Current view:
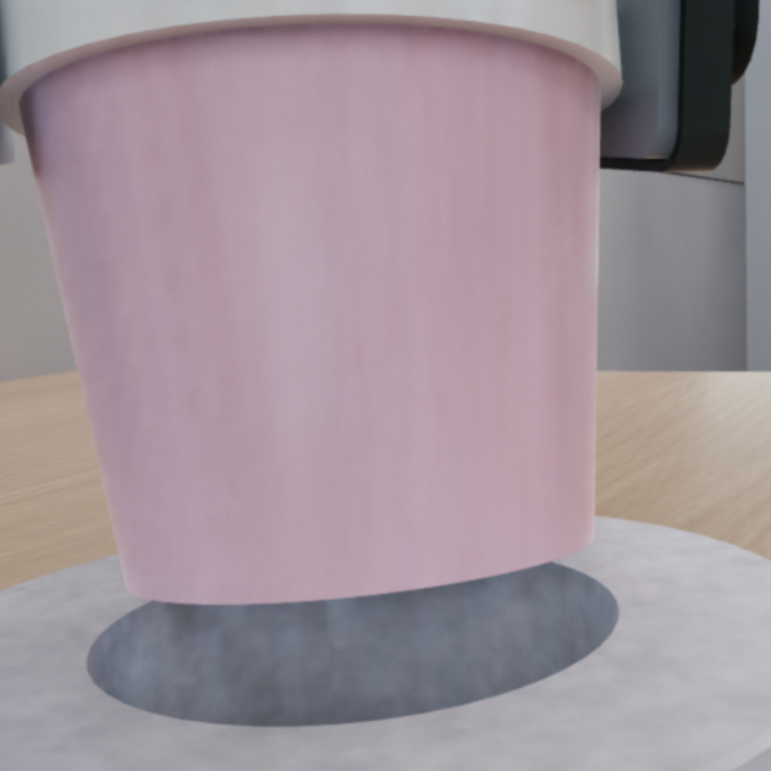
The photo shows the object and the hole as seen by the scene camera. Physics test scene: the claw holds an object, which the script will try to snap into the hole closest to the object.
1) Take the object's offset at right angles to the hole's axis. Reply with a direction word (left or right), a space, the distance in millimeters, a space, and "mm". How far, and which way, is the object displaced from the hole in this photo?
right 1 mm

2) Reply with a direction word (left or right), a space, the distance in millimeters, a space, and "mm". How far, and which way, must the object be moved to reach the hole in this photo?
left 1 mm

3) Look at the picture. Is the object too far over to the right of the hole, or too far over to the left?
right

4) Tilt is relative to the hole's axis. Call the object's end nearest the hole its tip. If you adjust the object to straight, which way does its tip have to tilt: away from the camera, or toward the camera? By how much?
Away from the camera, 6.9 degrees

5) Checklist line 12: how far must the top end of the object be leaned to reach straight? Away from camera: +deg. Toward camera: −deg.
-6.9°

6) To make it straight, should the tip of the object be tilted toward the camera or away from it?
The tip should be tilted 6.9° away from the camera.
